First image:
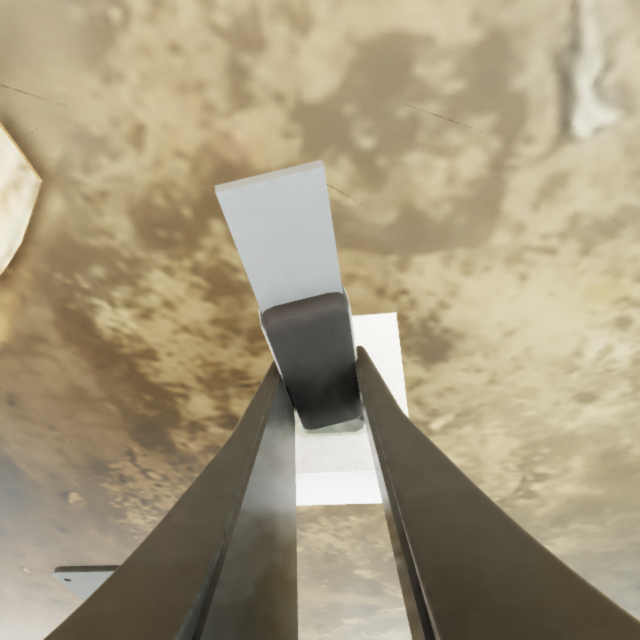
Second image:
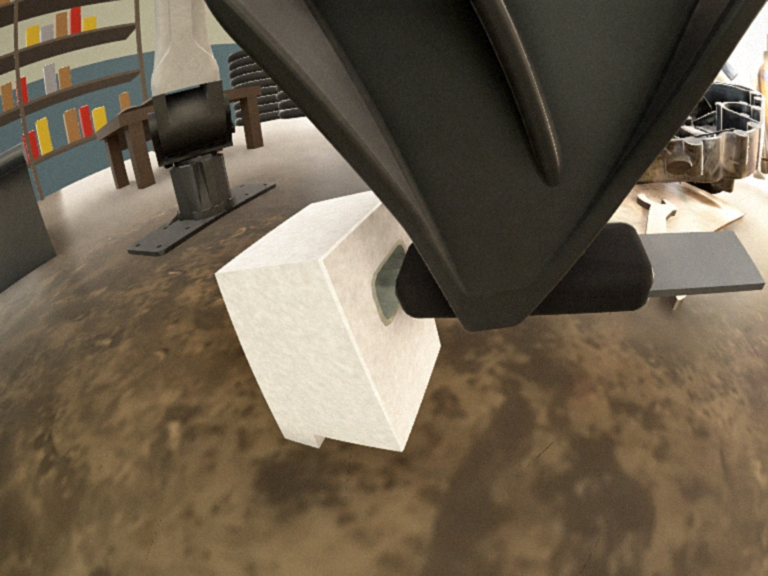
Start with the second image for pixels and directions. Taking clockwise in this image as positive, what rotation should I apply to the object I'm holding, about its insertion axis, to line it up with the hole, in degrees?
+12°
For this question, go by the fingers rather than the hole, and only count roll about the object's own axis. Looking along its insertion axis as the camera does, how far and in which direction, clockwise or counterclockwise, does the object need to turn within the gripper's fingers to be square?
It needs to turn 7° clockwise in the fingers.
